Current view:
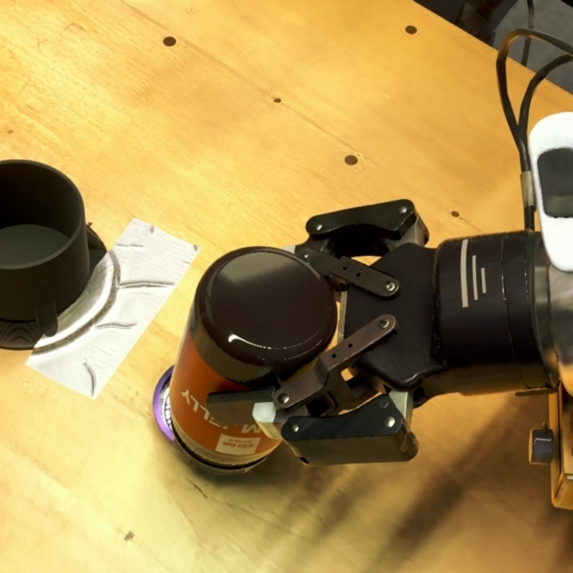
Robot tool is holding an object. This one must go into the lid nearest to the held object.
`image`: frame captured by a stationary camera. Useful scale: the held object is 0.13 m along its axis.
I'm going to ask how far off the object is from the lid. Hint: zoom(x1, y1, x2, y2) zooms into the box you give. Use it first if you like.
zoom(40, 253, 360, 573)
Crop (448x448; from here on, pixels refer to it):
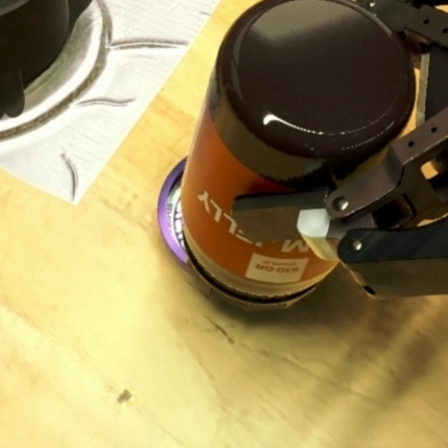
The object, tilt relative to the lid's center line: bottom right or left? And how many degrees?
8° left
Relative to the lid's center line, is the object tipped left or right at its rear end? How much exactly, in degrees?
8° right
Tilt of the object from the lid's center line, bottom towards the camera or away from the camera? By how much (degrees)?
2° towards
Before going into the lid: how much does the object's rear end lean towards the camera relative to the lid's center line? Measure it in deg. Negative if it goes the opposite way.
-2
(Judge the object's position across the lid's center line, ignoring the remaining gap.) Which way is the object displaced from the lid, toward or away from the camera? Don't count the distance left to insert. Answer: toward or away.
toward
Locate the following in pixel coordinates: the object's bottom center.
(255, 245)
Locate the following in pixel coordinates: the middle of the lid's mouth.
(238, 209)
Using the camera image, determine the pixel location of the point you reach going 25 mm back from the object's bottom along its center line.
(266, 214)
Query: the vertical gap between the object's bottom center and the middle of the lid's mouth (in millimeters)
6
